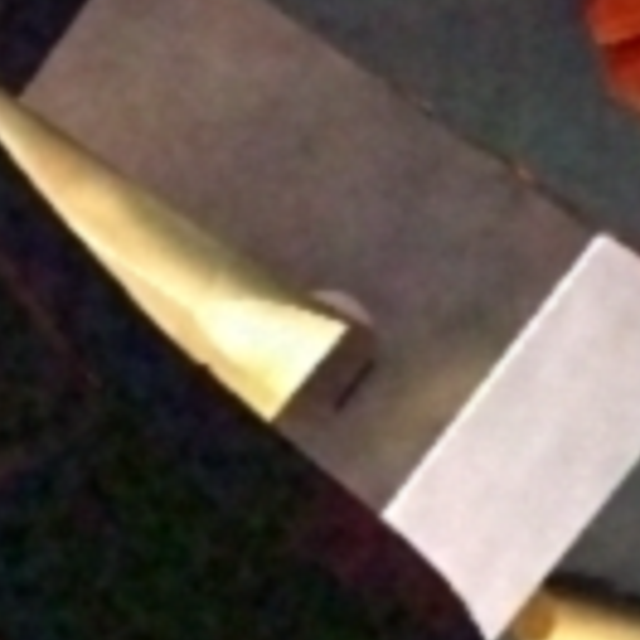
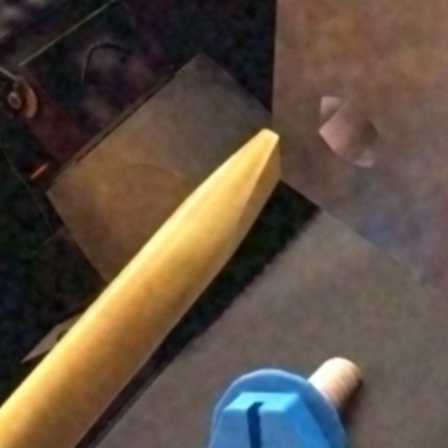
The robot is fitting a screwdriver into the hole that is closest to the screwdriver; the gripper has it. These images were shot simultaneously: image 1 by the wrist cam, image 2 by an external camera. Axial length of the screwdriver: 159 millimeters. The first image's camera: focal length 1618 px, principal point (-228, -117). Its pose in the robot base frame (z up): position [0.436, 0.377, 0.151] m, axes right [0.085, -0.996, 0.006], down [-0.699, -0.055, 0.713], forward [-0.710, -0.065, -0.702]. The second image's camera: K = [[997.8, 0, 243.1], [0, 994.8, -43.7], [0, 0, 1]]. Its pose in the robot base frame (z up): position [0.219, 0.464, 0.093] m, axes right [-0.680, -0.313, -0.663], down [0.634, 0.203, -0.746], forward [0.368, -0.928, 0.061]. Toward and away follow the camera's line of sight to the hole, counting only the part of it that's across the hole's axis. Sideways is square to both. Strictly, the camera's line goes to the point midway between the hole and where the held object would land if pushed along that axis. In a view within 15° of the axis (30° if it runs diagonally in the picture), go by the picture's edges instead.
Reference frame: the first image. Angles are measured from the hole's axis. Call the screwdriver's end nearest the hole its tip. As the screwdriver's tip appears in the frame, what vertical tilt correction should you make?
Tip tilted up
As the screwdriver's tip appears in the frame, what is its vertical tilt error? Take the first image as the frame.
Tip tilted down
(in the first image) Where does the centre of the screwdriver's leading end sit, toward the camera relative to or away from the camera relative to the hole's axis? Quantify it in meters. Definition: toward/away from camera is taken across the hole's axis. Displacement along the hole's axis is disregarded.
Toward, 0.0075 m
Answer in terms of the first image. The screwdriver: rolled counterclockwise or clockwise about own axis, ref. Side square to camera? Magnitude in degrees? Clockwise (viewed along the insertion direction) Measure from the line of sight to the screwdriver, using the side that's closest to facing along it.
Clockwise, 9.4°
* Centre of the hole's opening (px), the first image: (313, 362)
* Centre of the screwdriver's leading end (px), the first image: (301, 367)
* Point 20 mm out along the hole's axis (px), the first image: (186, 299)
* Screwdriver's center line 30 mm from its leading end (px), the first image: (98, 233)
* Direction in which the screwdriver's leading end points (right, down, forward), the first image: [0.74, 0.52, 0.43]
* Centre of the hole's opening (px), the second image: (347, 131)
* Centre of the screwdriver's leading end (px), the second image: (274, 151)
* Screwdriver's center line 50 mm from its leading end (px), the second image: (63, 396)
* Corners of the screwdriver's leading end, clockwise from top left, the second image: (264, 125), (281, 136), (283, 175), (267, 165)
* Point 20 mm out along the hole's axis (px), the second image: (273, 210)
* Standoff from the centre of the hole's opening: 0.0105 m
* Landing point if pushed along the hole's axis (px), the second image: (311, 113)
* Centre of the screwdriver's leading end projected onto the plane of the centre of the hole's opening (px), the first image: (367, 399)
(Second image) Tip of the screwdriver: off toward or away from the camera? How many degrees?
Toward, 3.7°
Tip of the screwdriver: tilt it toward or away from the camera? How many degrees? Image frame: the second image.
Away, 3.7°
